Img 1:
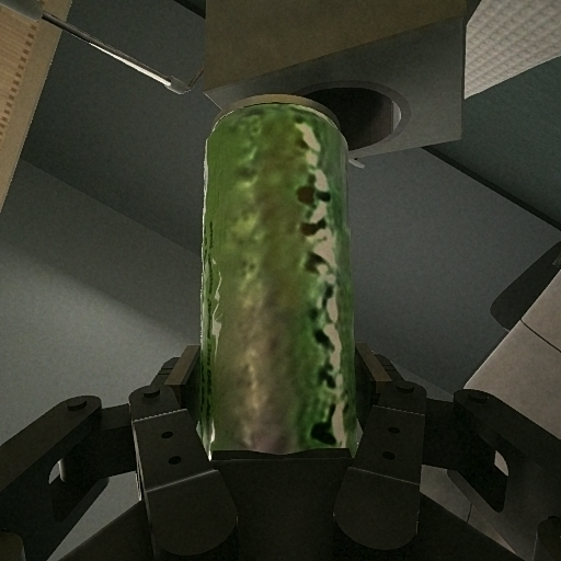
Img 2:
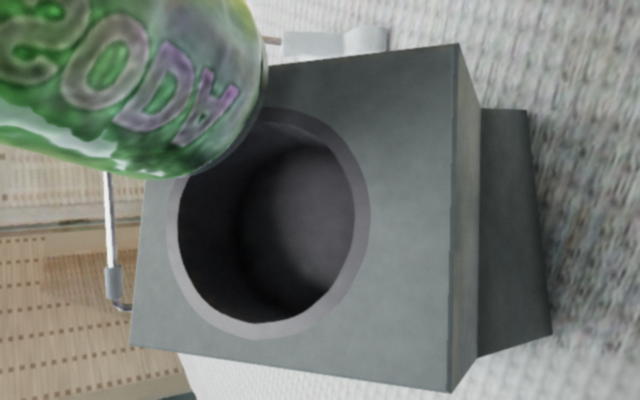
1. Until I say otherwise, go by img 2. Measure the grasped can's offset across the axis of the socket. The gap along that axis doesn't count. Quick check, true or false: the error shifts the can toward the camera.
False
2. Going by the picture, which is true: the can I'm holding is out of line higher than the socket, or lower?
higher
